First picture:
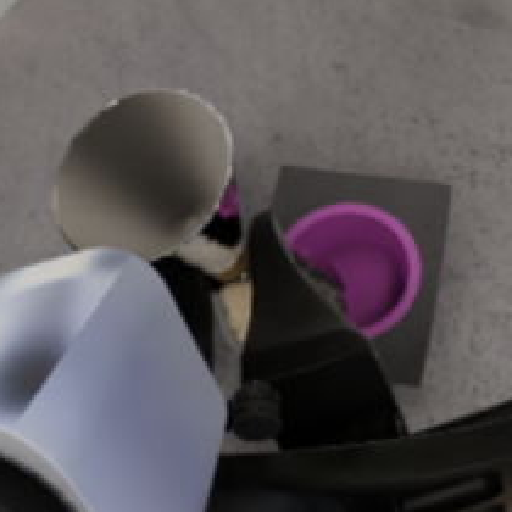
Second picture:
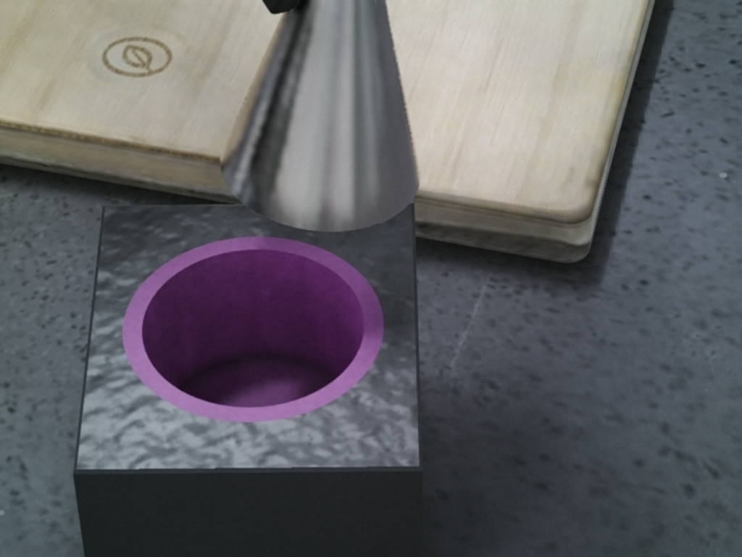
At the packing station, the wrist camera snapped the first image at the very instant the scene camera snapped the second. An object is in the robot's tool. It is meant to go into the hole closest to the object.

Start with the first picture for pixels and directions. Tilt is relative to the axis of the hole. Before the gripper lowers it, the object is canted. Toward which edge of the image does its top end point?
Left
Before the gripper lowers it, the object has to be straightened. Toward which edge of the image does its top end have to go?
Right
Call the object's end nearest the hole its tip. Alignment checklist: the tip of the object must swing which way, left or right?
left
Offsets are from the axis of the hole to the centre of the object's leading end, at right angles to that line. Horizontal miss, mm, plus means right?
-27.1 mm
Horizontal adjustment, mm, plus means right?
27.1 mm
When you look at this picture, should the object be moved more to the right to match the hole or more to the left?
right
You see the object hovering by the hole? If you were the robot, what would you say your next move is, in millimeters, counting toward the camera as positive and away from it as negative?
-15.0 mm
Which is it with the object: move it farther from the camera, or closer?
Move it farther from the camera, 15.0 mm.
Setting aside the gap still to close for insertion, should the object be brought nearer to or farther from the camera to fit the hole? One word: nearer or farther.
farther
